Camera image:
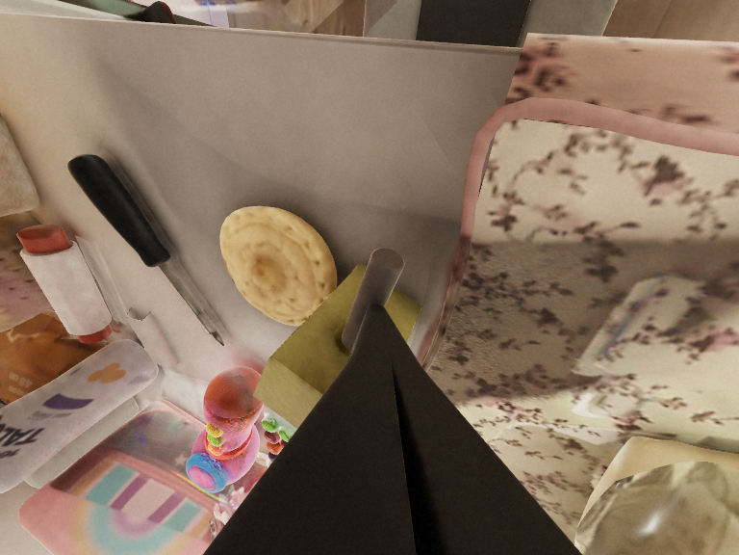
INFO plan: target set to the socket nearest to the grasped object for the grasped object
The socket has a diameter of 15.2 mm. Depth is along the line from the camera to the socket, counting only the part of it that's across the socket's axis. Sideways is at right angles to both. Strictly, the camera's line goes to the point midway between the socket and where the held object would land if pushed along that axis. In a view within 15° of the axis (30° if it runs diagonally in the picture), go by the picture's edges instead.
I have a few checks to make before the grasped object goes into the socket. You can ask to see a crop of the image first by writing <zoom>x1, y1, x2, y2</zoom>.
<zoom>300, 280, 410, 390</zoom>
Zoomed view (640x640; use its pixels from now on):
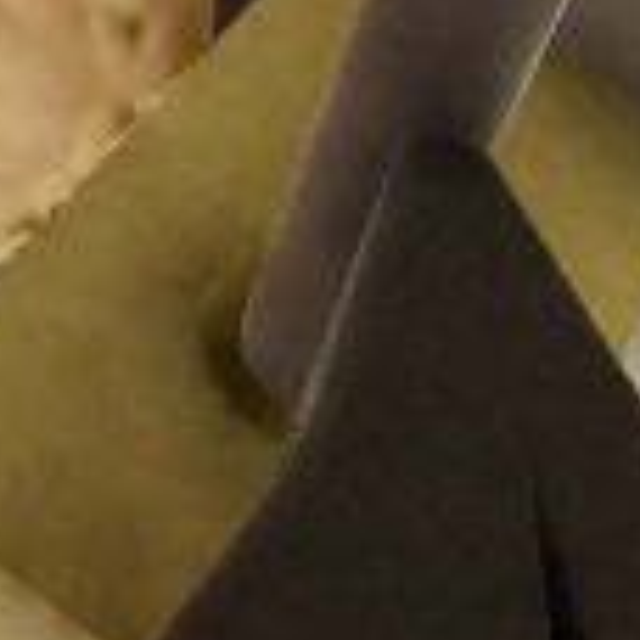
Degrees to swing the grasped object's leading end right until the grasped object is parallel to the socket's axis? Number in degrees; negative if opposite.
-8
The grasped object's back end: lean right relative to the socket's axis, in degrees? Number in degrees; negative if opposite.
-8
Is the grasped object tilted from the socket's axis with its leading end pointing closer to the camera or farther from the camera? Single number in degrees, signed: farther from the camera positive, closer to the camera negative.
7
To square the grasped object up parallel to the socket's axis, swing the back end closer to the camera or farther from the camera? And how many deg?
farther, 7 degrees
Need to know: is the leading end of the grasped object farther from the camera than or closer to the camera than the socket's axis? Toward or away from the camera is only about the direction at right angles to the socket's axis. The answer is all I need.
closer
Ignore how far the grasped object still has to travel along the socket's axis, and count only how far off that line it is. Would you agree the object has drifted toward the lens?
Yes
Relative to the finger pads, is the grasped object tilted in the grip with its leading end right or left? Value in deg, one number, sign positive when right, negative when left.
0
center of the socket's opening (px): (301, 350)
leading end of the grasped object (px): (308, 355)
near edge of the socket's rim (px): (246, 422)
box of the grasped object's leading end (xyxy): [234, 291, 381, 422]
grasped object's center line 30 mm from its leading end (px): (433, 64)
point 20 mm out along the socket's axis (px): (429, 177)
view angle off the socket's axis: 40 degrees
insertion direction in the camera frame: [-0.43, 0.67, 0.60]
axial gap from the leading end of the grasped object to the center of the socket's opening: 2.0 mm
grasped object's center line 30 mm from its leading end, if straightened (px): (519, 73)
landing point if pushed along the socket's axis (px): (297, 370)
